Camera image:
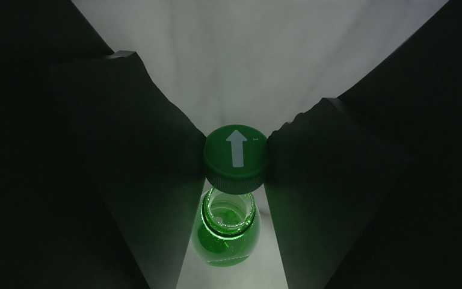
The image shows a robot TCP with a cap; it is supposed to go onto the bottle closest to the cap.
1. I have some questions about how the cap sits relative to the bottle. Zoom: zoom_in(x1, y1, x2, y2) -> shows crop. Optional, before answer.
zoom_in(150, 100, 320, 270)
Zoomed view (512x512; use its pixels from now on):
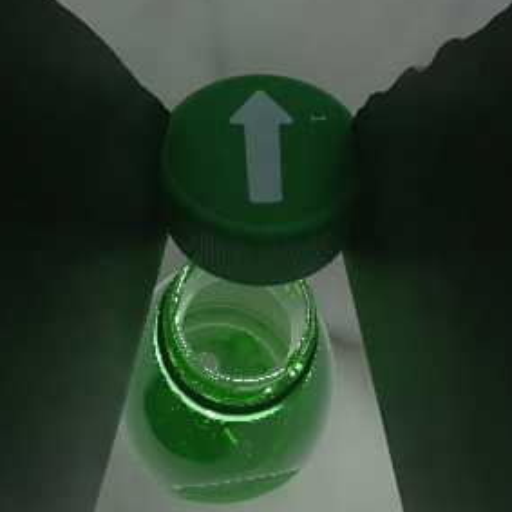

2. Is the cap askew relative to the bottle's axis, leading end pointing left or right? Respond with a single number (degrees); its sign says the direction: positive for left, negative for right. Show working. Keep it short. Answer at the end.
Leading end at (259, 196)
10 mm back along its center line: (261, 155)
If it were straight, that would be at (267, 164)
The difference has a component of 7.8 px left
At about 7.21 px/mm, that's 7.8 / 7.21 = 1.1 mm
Its rear end leans asin(1.1 / 10) = 6° that way, so its leading end points right
Final answer: -6

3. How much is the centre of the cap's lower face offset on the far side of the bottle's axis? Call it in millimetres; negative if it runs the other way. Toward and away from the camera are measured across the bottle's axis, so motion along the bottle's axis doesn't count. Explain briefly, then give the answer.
Leading end at (259, 196), bottle at (243, 307)
Gap along the axis ≈ 19.1 mm
Pushed straight on, it lands at (249, 241)
Its miss has a component of 65.4 px to the far side
Scale that way ≈ 5.55 px/mm
Offset = 65.4 / 5.55 = 11.8 mm
Final answer: 11.8

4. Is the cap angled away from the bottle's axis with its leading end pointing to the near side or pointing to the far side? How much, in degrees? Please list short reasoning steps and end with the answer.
If it were straight, the cap would be seen about 26° from end-on
It's seen about 35° from end-on
Its rear end leans 35 - 26 = 9° to the far side, so its leading end points to the near side
Final answer: near side, 9°
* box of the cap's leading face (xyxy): [161, 123, 358, 287]
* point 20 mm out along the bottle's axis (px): (254, 270)
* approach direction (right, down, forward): [-0.08, 0.52, 0.85]
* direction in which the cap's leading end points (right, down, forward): [-0.01, 0.66, 0.75]
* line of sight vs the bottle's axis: 15°
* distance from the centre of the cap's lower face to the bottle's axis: 12.0 mm
